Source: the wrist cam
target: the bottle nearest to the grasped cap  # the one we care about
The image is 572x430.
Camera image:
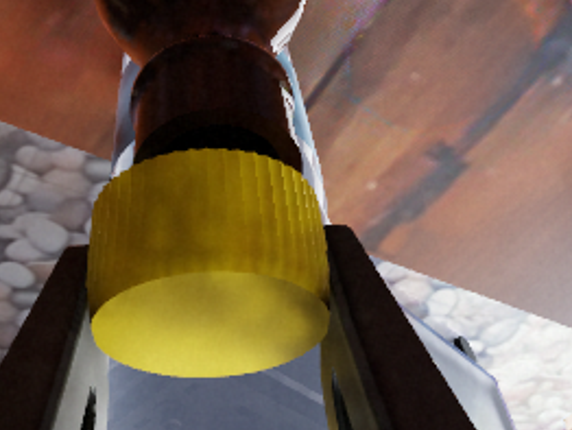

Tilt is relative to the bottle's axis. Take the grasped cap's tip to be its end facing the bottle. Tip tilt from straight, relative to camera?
11° toward the camera.
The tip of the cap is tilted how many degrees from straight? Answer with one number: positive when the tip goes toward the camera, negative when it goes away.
+11°
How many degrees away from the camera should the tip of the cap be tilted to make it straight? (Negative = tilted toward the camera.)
11°
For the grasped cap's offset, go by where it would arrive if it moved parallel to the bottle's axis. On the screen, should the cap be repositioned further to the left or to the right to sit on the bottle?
It should be repositioned further to the right.
